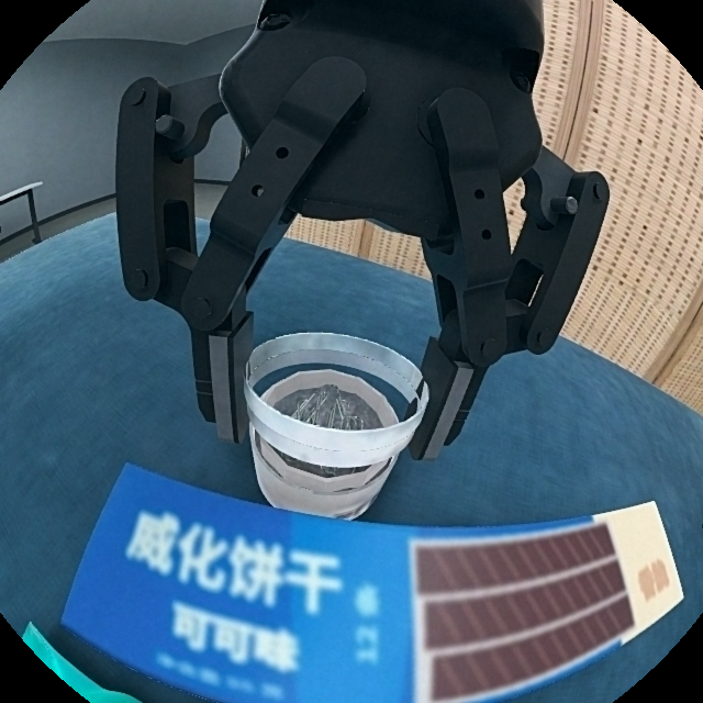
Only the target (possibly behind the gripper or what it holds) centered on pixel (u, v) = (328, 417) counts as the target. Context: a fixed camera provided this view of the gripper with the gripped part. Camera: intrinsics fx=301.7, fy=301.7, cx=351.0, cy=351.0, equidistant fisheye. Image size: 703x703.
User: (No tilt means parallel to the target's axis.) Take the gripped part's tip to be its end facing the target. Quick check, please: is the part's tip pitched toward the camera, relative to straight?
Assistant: Yes
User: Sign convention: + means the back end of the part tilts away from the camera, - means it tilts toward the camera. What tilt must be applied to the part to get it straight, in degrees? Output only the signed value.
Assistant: -13
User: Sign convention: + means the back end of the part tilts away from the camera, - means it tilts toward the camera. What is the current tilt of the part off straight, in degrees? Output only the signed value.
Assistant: +13
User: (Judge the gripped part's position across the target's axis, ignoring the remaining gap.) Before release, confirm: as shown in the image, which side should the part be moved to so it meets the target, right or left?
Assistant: Left
